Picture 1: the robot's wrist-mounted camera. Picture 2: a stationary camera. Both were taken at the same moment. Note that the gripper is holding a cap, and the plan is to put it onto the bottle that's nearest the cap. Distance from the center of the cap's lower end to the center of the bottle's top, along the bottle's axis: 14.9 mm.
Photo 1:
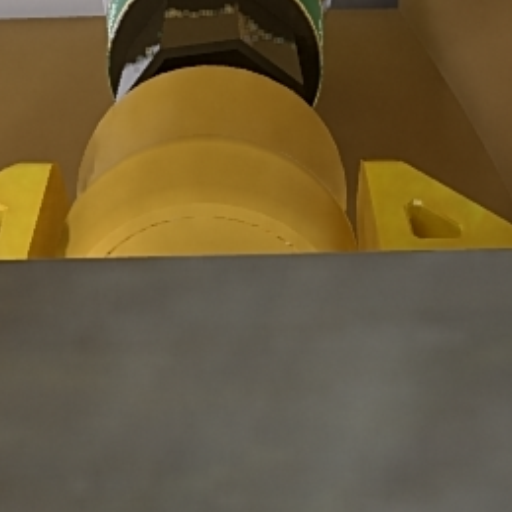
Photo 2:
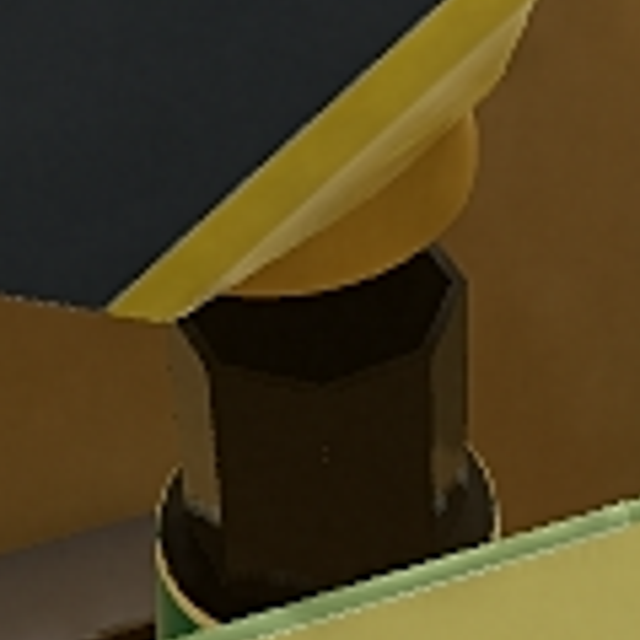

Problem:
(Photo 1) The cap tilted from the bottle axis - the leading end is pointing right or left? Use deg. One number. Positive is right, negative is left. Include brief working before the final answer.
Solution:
Leading end at (213, 189)
10 mm back along its center line: (211, 225)
If it were straight, that would be at (212, 220)
The difference has a component of 1.1 px left
At about 8.27 px/mm, that's 1.1 / 8.27 = 0.1 mm
Its tail end leans asin(0.1 / 10) = 1° that way, so its leading end points right
Answer: 1

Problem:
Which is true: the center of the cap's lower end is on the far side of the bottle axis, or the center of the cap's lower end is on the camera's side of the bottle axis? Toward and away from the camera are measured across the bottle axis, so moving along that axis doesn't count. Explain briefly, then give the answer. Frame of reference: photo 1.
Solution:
Photo 1: leading end at (213, 189), bottle at (214, 134)
Photo 2: leading end at (288, 170), bottle at (316, 289)
Let g be the gap along the axis, d the offset away from photo 1's camera, and s the offset to the right in photo 1
s ≈ 0.0 mm
In photo 1 it looks 7.0 mm out along the axis: 0.34 g + 0.94 d = 7.0
In photo 2 it looks 10.8 mm out along the axis: 0.75 g - 0.15 d - 0.65 s = 10.8
Solving: g = 14.8 mm, d = 2.1 mm
Answer: Far side

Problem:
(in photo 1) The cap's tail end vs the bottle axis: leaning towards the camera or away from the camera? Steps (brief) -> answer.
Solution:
If it were straight, the cap would be seen about 22° from end-on
It's seen about 26° from end-on
Its tail end leans 26 - 22 = 4° away from the camera, so its leading end points towards the camera
Answer: Away
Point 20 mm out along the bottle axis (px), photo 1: (213, 189)
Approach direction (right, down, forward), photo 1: [-0.07, -0.42, 0.90]
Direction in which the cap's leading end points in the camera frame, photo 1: [-0.05, -0.47, 0.88]
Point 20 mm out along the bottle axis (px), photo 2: (308, 120)
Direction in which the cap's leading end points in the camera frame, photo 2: [0.01, 0.78, 0.62]
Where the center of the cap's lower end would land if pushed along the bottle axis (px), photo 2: (295, 294)
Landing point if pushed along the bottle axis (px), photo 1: (214, 148)

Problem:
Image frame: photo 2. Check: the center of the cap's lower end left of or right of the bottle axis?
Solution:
Left
